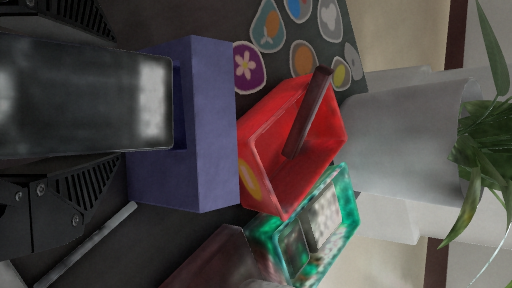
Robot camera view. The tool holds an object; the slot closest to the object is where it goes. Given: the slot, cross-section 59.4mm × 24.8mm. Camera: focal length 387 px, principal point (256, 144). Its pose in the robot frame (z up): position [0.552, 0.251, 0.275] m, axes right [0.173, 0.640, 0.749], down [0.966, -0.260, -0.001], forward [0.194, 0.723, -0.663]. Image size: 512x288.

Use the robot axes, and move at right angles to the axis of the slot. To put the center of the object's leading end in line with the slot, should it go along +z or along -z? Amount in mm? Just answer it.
-z, 16.0 mm
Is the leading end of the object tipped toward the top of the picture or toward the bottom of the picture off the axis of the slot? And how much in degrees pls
down, 1°
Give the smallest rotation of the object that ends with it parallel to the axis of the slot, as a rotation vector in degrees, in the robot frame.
[0, 0, 1]
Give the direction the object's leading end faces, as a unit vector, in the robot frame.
[0.22, 0.98, 0.00]
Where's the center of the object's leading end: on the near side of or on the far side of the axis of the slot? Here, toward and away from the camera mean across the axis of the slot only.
near side
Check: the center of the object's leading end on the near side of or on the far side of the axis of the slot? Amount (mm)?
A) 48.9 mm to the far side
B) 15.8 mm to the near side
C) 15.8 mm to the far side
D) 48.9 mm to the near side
B
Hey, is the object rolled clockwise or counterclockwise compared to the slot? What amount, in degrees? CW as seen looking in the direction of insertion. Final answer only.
clockwise, 5°
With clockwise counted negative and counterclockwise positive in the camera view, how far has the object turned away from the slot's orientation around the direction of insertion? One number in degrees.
-5°
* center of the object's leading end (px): (165, 103)
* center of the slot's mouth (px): (173, 106)
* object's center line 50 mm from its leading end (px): (83, 99)
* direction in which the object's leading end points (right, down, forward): [0.66, -0.04, 0.75]
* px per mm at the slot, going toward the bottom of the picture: 1.5
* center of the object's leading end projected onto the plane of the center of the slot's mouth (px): (188, 103)
